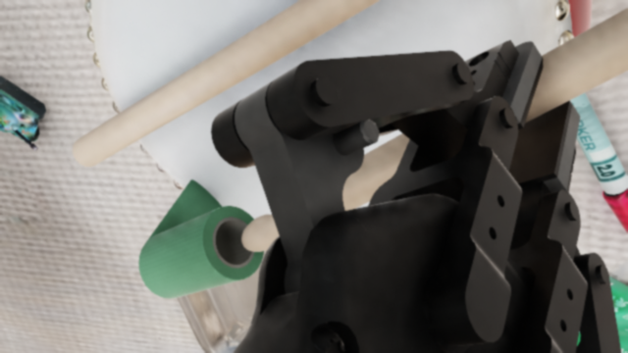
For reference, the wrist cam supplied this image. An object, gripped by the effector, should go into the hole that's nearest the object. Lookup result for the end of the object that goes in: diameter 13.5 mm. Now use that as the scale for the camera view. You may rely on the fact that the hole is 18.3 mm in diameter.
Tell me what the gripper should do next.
Swing the object's tail end 7 degrees down in the image and 13 degrees closer to the camera, pivoting on its leading end. Move the object 1.8 mm up in the image and 1.9 mm closer to the camera. Then guide it straight in.

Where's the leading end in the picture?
x=245, y=243

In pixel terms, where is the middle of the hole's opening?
x=234, y=242

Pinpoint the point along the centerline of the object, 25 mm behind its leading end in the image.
x=291, y=218

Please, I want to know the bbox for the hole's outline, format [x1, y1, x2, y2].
[215, 220, 252, 264]

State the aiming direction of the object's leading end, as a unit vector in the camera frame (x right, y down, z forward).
[-0.75, 0.43, 0.50]

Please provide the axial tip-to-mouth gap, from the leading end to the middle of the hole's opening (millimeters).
4.3

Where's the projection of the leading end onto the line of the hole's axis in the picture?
x=240, y=240

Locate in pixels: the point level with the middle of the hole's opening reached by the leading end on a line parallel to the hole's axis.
x=239, y=245
